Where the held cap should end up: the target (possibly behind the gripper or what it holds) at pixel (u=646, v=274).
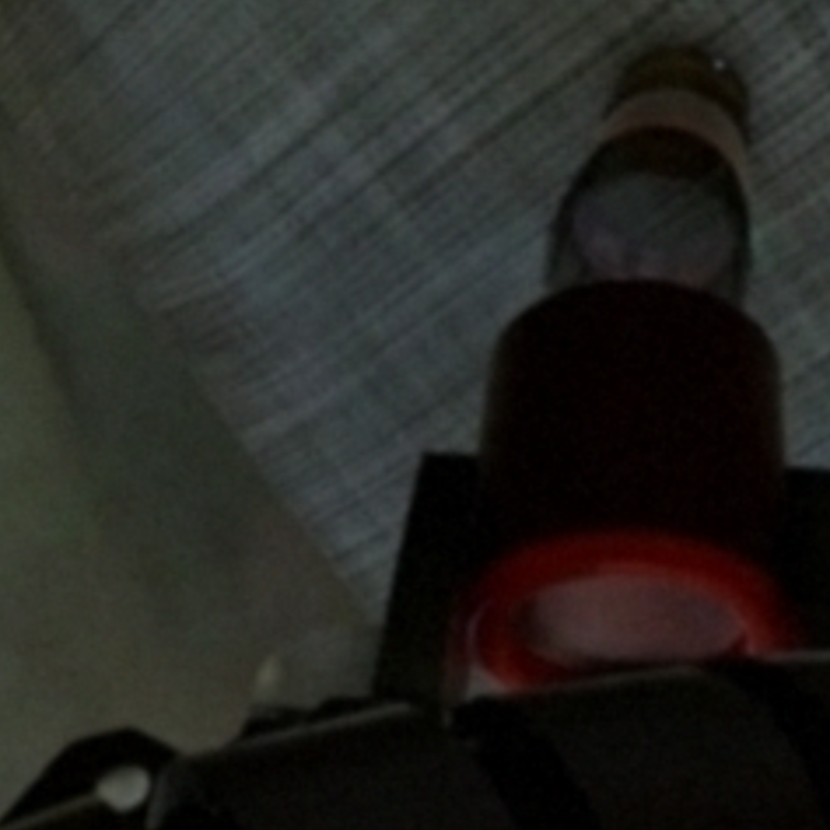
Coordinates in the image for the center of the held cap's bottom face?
[633, 384]
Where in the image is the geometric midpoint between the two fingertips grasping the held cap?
[632, 516]
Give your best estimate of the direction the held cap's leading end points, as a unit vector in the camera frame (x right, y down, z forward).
[0.02, -0.74, 0.67]
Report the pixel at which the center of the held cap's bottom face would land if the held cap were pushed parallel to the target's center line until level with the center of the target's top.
[649, 288]
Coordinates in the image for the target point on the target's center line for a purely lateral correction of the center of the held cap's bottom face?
[630, 367]
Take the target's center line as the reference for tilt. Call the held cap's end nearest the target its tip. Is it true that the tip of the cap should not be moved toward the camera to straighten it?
Yes
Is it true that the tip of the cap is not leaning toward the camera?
No
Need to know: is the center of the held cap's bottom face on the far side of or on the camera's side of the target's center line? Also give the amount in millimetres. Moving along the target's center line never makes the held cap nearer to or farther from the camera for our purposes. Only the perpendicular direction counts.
2.2 mm to the far side
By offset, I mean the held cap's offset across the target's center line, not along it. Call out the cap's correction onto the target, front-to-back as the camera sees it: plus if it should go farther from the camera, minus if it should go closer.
-2.2 mm
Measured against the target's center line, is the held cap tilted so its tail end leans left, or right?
right
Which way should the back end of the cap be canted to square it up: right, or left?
It should be canted left.
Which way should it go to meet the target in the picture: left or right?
Left
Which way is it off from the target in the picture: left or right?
Right
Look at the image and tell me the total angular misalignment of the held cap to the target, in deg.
26
